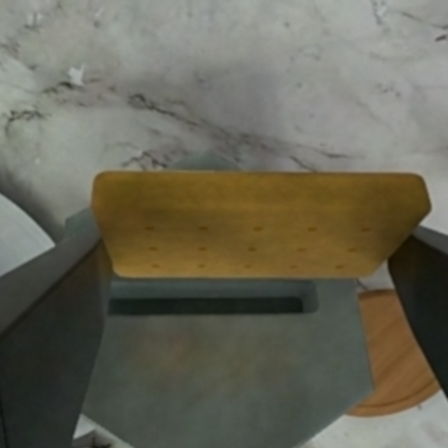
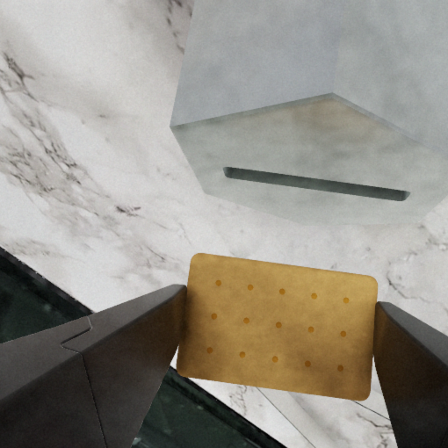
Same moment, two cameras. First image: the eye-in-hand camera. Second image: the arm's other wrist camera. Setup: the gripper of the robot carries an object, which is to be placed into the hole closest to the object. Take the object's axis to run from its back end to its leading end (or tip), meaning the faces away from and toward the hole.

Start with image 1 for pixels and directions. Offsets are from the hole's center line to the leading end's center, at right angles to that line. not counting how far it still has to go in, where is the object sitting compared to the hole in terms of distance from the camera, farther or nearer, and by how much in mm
farther, 2.3 mm
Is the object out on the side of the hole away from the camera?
Yes
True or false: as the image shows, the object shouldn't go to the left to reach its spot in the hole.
False
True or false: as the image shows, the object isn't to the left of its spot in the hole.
True
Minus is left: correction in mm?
-5.3 mm
